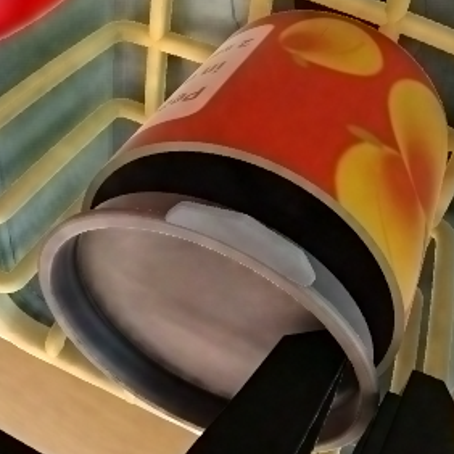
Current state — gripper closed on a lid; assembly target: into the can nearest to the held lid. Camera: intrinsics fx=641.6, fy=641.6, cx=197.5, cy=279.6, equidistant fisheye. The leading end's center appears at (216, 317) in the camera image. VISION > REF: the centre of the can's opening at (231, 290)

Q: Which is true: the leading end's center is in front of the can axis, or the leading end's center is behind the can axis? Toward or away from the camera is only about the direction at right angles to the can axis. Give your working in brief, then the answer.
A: Leading end at (216, 317), can at (231, 290)
Gap along the axis ≈ 4.2 mm
Pushed straight in, it lands at (225, 301)
Its miss has a component of 12.4 px away from the viewer
Scale that way ≈ 3.28 px/mm
Offset = 12.4 / 3.28 = 3.8 mm
Answer: behind
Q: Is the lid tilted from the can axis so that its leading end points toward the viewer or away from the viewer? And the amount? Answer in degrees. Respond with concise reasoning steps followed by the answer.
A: If it were straight, the lid would be seen about 55° from end-on
It's seen about 59° from end-on
Its tail end leans 59 - 55 = 4° away from the viewer, so its leading end points toward the viewer
Answer: 4 deg toward
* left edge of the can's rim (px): (89, 209)
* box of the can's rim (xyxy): [88, 151, 394, 394]
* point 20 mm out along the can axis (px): (182, 375)
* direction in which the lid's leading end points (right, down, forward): [0.43, -0.72, 0.55]
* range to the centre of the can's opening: 11.6 cm
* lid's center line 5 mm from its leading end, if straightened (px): (204, 337)
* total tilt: 4 deg
